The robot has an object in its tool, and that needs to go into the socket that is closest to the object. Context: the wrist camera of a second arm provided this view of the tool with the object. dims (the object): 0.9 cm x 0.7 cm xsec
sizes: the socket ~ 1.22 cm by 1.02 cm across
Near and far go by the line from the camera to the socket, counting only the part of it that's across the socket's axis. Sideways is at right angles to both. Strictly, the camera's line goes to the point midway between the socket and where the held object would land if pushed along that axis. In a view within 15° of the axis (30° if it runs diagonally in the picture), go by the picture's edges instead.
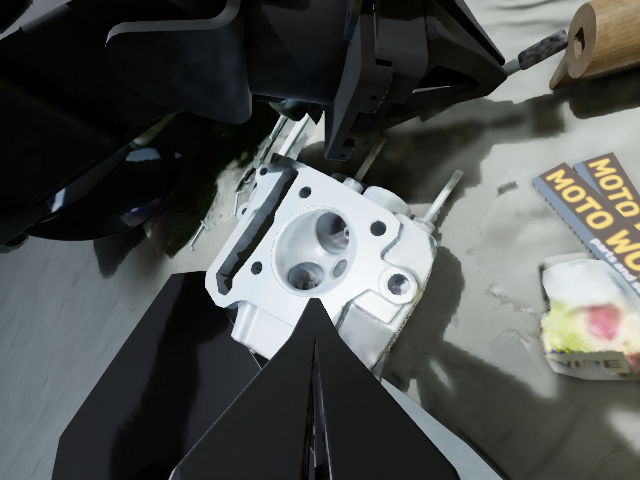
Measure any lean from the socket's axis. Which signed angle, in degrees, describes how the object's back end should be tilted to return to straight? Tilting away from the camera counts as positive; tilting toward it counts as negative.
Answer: -17°
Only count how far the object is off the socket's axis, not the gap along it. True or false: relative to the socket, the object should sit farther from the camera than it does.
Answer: True
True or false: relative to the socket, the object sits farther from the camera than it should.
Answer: False
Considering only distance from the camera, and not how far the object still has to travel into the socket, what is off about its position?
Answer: It is too close to the camera
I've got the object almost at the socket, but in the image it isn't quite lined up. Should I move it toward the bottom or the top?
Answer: bottom
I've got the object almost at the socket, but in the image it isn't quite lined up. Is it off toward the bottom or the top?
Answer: top
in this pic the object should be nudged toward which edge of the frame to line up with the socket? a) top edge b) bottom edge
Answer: b
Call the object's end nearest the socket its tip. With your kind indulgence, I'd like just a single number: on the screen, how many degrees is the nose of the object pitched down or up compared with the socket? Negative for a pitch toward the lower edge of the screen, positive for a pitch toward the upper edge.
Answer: +14°
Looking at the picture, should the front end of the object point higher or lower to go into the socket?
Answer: lower
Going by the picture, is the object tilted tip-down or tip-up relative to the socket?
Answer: tip-up
